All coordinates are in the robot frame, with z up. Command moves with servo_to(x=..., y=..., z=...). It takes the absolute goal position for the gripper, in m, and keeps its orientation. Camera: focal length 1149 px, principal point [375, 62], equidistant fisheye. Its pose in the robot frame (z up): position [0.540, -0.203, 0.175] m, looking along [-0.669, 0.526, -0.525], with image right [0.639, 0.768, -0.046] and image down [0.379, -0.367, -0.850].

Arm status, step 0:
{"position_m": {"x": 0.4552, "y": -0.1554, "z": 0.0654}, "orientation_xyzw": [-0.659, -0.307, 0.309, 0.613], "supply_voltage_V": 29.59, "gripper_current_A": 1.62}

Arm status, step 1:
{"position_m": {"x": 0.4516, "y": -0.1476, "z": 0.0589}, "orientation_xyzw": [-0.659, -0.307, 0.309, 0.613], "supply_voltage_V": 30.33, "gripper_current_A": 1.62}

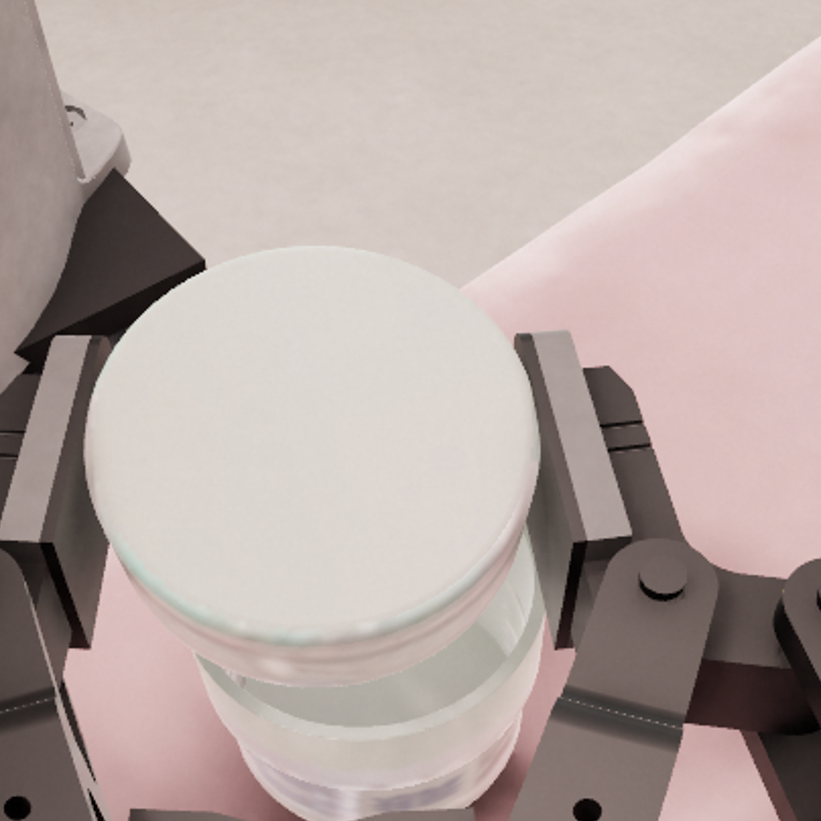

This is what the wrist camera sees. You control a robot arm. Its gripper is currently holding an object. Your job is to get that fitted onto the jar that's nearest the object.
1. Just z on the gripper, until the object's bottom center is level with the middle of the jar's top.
servo_to(x=0.4516, y=-0.1476, z=0.0472)
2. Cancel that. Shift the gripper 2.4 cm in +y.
servo_to(x=0.4516, y=-0.1236, z=0.0589)
